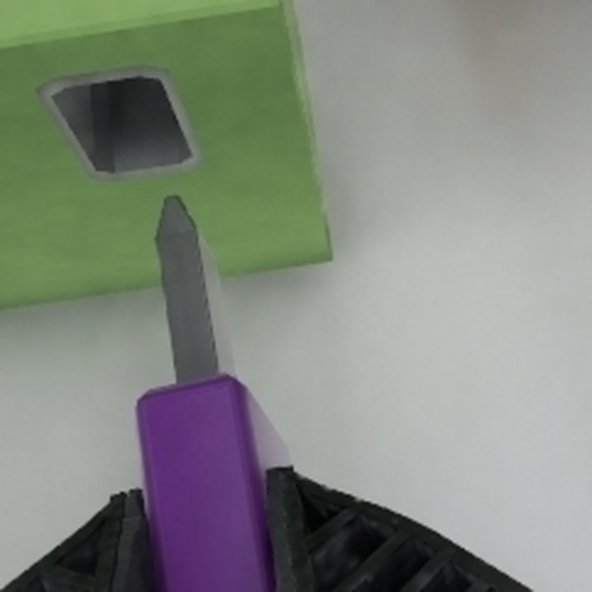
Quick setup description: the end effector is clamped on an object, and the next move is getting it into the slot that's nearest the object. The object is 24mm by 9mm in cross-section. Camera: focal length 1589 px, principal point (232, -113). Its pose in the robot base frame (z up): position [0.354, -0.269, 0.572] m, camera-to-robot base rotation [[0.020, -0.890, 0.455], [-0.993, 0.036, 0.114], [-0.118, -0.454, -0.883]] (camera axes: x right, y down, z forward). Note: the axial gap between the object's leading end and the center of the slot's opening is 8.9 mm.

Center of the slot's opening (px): (126, 128)
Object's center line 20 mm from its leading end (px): (216, 439)
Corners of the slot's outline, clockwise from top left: (47, 90), (158, 73), (195, 161), (99, 175)
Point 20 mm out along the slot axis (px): (146, 348)
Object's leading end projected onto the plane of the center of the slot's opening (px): (169, 113)
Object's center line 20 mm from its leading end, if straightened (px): (205, 446)

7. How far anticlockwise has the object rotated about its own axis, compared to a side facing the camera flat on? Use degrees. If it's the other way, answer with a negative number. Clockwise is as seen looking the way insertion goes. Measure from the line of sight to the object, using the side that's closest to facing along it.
+8

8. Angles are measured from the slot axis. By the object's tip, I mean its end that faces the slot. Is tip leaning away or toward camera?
away

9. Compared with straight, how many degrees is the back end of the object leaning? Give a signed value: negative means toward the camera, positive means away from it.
-5°

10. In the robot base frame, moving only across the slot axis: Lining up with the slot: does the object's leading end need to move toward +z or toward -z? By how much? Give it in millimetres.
2.0 mm -z

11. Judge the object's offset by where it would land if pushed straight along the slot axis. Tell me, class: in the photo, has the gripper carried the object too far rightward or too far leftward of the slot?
It has carried it too far rightward.

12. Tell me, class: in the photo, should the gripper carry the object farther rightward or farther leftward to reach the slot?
It should carry it farther leftward.

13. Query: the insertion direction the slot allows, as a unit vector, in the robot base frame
[0.99, 0.14, 0.00]

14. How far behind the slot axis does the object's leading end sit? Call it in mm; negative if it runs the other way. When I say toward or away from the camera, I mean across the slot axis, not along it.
-2.6

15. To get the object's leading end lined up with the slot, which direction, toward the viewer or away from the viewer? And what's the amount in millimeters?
2.6 mm away

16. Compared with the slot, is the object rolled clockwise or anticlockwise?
Anticlockwise

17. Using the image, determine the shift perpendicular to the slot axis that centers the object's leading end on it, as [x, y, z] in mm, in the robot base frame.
[-0.6, 4.3, -2.0]

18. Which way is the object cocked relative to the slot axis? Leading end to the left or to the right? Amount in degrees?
3 deg left

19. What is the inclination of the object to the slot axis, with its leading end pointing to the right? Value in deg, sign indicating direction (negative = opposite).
-3

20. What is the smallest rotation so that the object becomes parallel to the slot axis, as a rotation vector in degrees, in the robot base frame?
[1, -5, -3]
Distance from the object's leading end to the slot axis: 4.8 mm
